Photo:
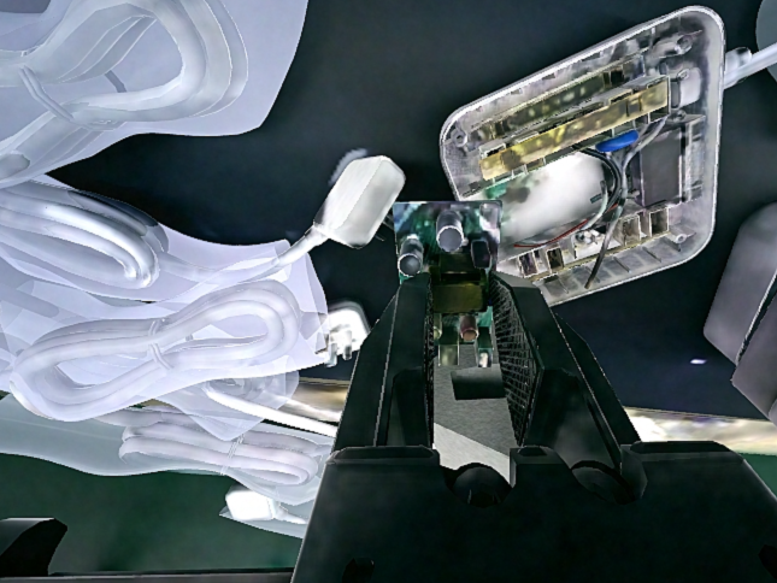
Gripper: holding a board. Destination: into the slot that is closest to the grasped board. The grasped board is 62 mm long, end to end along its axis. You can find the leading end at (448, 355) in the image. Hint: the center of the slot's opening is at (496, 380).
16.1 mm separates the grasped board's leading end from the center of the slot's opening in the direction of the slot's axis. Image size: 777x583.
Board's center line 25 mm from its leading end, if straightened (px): (441, 306)
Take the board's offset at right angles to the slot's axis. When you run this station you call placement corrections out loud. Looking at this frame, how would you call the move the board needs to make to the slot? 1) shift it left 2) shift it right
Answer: 2
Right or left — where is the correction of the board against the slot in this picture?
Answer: Right
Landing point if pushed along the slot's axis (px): (452, 382)
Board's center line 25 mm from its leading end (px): (448, 306)
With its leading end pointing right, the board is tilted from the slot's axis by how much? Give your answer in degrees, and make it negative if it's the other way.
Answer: -6
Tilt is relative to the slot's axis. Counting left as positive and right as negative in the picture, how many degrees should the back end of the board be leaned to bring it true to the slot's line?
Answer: 6°
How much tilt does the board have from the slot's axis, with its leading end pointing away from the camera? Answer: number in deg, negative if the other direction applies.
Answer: 1
